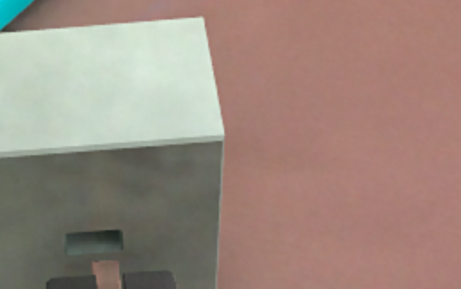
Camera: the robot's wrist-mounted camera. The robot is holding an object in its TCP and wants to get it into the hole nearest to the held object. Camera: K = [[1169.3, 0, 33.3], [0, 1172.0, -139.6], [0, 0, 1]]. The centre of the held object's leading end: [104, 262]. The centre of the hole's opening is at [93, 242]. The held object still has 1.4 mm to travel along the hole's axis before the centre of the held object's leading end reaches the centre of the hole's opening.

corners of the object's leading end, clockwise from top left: [91, 261], [118, 259], [118, 263], [91, 265]
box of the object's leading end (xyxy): [91, 259, 118, 265]
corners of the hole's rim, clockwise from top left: [61, 233], [122, 229], [123, 251], [64, 255]
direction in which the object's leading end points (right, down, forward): [-0.04, -0.74, 0.67]
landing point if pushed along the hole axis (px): [104, 254]
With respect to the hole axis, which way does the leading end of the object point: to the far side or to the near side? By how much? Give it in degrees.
near side, 5°
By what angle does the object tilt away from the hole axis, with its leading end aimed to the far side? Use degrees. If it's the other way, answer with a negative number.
-5
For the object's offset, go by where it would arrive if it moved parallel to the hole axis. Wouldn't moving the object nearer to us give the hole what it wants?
Yes
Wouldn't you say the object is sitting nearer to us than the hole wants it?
No
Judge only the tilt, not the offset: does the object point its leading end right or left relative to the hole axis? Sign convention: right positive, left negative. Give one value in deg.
0
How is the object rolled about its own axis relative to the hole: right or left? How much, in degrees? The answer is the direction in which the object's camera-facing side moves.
Hard to tell from this view: probably between 10° left and 20° right. I'd look again from closer, or from another side.
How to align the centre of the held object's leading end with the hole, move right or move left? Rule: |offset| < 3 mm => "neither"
neither
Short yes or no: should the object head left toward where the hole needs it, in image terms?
Yes
